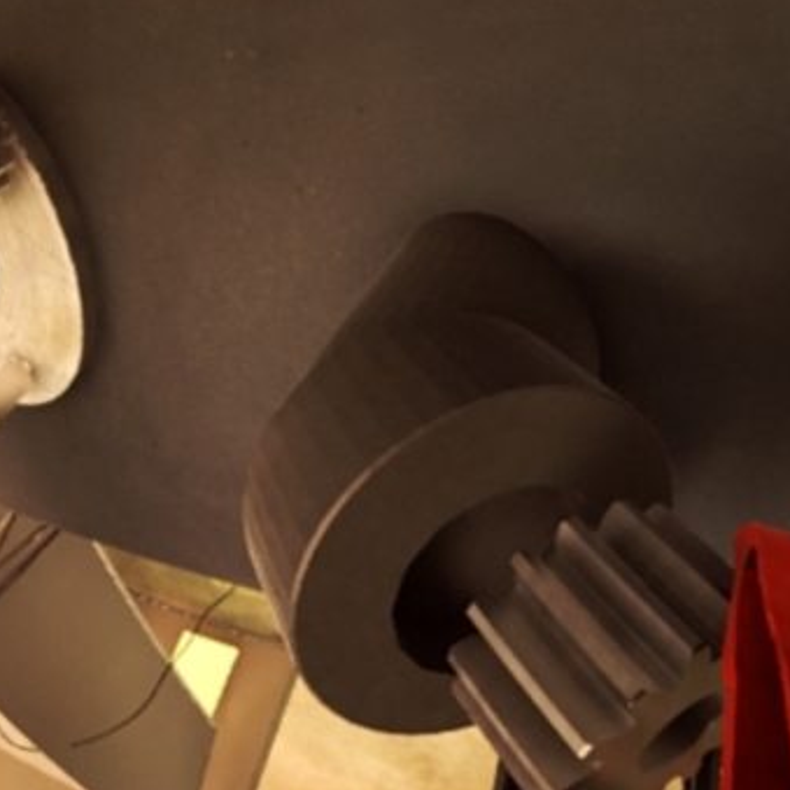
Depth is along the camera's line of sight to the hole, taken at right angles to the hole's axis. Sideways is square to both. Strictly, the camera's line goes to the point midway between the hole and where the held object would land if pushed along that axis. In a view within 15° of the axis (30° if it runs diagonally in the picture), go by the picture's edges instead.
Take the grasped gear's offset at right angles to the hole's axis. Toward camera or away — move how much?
11.4 mm away from the camera.
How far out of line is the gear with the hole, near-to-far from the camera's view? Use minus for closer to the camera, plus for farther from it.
-11.4 mm
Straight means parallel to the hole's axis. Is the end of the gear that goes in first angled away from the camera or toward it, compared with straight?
toward
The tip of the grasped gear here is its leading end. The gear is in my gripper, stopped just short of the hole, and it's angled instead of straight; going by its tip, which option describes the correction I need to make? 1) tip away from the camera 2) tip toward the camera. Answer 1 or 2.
1
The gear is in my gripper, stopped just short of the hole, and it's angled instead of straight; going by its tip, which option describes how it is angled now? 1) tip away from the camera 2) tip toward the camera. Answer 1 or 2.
2
